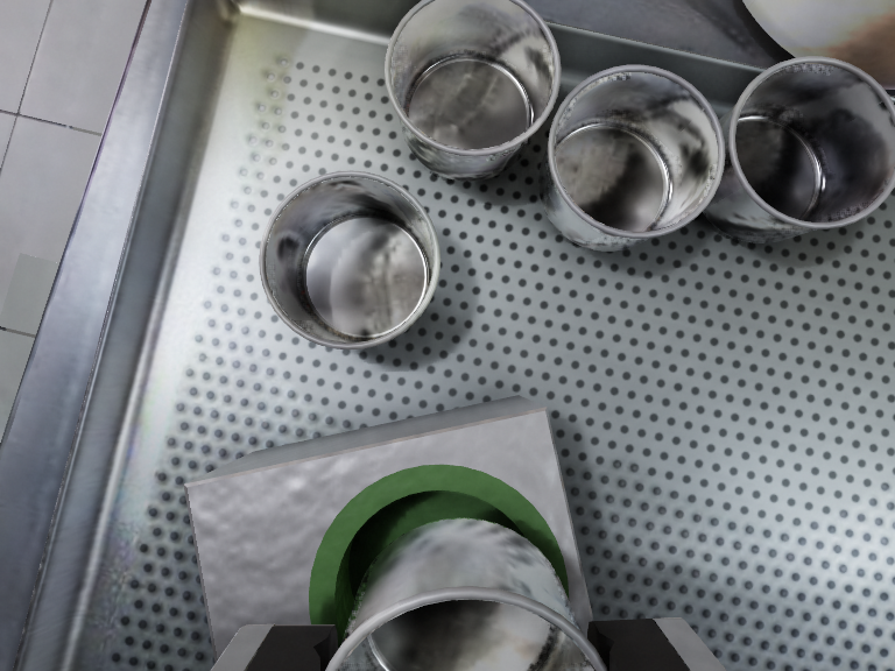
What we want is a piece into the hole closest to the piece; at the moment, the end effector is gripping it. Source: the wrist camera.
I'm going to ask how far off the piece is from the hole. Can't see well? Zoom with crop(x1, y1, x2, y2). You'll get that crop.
crop(250, 211, 710, 671)
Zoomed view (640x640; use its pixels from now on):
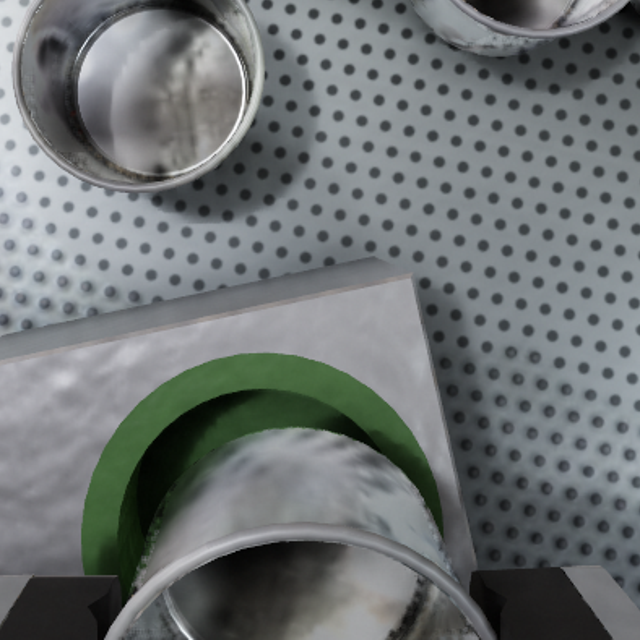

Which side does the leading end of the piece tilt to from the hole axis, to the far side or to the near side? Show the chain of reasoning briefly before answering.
Leading end at (292,556)
10 mm back along its center line: (295,614)
If it were straight, that would be at (295,598)
The difference has a component of 17.4 px to the far side
At about 8.6 px/mm, that's 17.4 / 8.6 = 2.0 mm
Its back end leans asin(2.0 / 10) = 12° that way, so its leading end points to the near side
Answer: Near side

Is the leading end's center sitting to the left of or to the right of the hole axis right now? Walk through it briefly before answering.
Leading end at (292,556), hole at (262,535)
Gap along the axis ≈ 5.8 mm
Pushed straight in, it lands at (290,536)
Its miss has a component of 27.6 px right
Scale that way ≈ 6.99 px/mm
Offset = 27.6 / 6.99 = 3.9 mm
Answer: Right

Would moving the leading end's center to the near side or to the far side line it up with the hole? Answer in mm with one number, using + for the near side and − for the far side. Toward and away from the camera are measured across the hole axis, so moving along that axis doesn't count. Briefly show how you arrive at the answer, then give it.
Leading end at (292,556), hole at (262,535)
Gap along the axis ≈ 5.8 mm
Pushed straight in, it lands at (290,536)
Its miss has a component of 1.2 px to the far side
Scale that way ≈ 7.18 px/mm
Offset = 1.2 / 7.18 = 0.2 mm
Answer: 0.2
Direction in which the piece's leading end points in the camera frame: [-0.01, -0.15, 0.99]
